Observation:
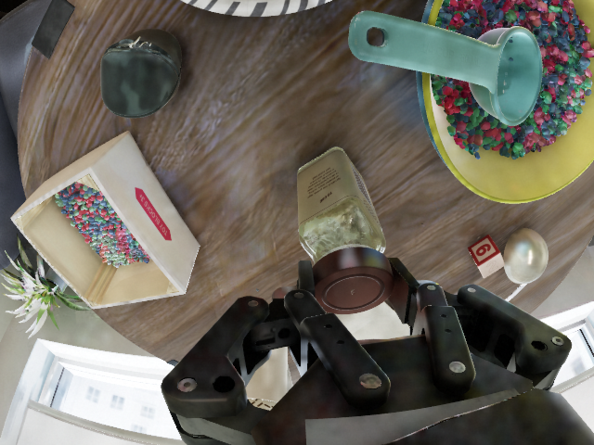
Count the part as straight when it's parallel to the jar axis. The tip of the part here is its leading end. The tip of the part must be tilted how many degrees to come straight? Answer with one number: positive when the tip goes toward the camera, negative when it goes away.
-5°
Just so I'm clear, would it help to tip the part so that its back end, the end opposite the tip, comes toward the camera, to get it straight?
Yes
